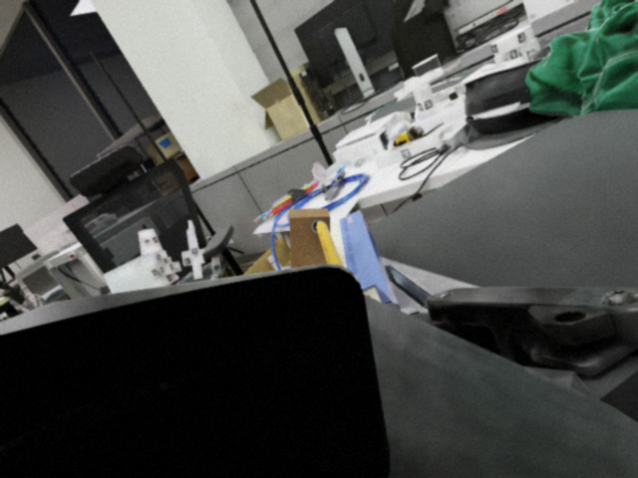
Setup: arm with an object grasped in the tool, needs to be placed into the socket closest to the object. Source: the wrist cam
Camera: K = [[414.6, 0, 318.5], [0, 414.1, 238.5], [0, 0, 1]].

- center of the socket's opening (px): [318, 226]
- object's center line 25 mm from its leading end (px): [323, 231]
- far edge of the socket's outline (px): [319, 231]
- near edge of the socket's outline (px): [316, 221]
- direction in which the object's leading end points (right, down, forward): [-0.08, -0.27, 0.96]
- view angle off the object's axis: 14 deg

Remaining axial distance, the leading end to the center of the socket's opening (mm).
Unclear from this far: about 0 to 29 mm. A closer look would help.
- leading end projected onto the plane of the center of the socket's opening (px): [319, 222]
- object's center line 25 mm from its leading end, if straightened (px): [323, 232]

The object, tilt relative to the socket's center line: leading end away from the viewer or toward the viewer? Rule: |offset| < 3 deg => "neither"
neither

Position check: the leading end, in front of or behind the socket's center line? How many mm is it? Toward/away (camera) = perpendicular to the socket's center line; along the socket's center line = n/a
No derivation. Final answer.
in front, 3.1 mm

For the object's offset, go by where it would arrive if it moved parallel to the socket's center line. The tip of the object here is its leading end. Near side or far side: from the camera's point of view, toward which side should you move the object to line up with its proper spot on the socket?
Far side

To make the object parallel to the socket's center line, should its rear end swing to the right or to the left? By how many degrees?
left, 1 deg

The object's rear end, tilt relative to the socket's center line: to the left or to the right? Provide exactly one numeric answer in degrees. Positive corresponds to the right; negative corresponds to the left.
1
